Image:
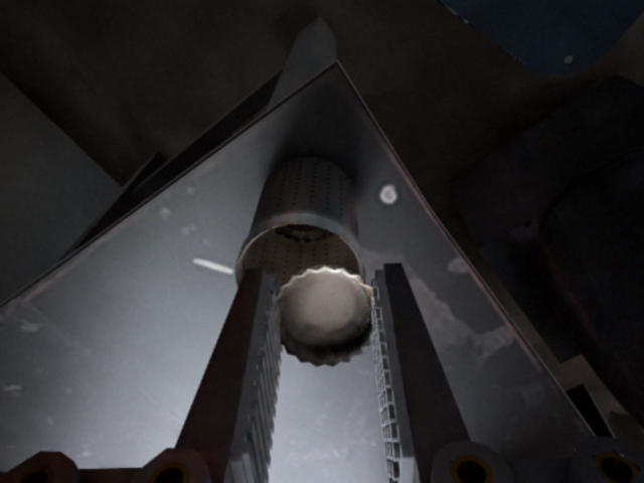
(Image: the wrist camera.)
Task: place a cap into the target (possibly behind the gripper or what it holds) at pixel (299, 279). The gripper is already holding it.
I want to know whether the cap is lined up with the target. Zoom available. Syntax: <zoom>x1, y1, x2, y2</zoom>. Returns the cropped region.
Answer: <zoom>110, 130, 460, 480</zoom>
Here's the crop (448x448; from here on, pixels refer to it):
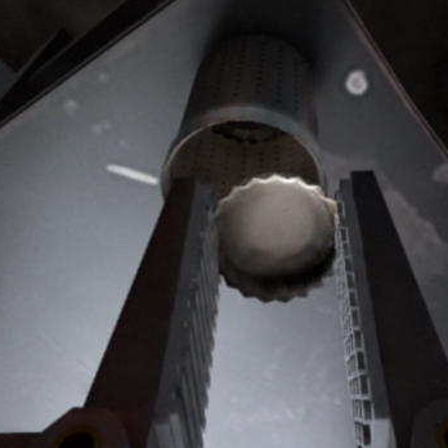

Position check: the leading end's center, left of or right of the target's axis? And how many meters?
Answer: right, 0.008 m

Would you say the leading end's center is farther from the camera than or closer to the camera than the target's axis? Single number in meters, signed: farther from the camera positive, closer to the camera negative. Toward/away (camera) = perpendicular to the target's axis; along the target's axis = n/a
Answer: -0.002

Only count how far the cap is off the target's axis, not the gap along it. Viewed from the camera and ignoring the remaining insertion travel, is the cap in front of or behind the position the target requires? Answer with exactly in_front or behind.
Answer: in_front

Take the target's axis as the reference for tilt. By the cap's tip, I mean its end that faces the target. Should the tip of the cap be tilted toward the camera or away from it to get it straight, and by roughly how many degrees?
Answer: Toward the camera, 8.4°

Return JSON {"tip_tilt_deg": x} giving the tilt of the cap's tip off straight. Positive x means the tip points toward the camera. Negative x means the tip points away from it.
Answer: {"tip_tilt_deg": -8.4}
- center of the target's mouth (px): [243, 191]
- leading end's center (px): [276, 226]
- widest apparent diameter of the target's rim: 162 px
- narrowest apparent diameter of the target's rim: 133 px
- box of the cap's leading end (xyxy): [215, 170, 337, 278]
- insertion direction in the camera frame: [0.03, -0.51, 0.86]
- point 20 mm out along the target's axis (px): [237, 248]
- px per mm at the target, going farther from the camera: 3.6
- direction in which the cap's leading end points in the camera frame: [0.02, -0.38, 0.93]

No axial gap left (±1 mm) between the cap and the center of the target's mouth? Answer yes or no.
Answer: no
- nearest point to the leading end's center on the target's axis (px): [239, 231]
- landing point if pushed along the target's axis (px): [277, 186]
